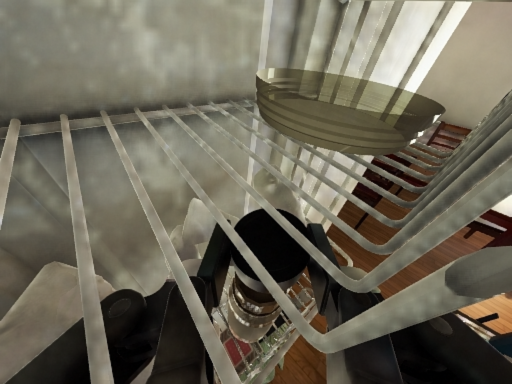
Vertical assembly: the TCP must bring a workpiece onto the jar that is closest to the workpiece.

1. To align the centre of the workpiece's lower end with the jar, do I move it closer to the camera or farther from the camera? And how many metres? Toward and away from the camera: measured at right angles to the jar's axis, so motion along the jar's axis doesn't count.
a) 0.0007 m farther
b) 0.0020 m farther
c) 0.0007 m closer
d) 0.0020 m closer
d
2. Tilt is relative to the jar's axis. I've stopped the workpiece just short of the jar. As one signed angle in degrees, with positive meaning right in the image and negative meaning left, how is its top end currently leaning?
-5°
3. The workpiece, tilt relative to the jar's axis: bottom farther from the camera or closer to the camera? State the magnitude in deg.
farther, 7 degrees
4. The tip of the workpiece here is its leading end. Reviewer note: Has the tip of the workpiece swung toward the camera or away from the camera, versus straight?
The tip has swung 7° away from the camera.
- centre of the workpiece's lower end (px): (268, 253)
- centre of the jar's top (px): (261, 275)
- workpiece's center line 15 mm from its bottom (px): (269, 242)
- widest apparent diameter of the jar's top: 58 px
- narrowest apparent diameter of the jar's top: 53 px
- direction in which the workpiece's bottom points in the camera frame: [0.02, 0.69, 0.72]
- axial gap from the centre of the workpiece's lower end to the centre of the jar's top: 0.0265 m
